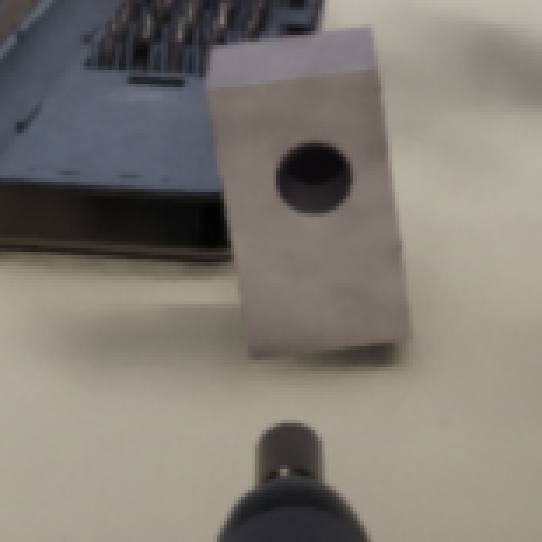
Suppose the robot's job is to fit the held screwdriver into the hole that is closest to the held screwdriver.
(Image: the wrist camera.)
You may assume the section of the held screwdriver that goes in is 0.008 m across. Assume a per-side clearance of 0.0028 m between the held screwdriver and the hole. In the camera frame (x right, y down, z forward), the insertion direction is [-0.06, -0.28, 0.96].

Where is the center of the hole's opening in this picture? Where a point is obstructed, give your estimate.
(314, 179)

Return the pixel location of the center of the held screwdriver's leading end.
(289, 451)

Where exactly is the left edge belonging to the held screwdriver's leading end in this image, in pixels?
(254, 452)

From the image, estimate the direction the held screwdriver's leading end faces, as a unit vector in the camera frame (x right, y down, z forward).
[-0.08, -0.25, 0.97]

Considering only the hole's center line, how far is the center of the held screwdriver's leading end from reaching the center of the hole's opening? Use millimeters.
102 mm

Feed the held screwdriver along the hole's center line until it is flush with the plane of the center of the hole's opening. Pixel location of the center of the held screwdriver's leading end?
(293, 134)

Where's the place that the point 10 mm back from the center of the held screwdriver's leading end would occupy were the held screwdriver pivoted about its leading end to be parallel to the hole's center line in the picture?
(288, 502)

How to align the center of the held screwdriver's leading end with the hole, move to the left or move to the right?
right

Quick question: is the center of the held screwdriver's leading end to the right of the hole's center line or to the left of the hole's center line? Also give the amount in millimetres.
left, 4 mm

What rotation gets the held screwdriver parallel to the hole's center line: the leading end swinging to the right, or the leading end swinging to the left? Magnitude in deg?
right, 1 degree

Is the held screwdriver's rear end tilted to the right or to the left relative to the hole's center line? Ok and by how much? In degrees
right, 1 degree

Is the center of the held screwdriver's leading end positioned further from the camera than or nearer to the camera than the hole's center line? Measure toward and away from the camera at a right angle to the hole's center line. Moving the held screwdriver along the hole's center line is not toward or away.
nearer

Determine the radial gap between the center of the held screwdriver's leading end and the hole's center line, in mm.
9 mm
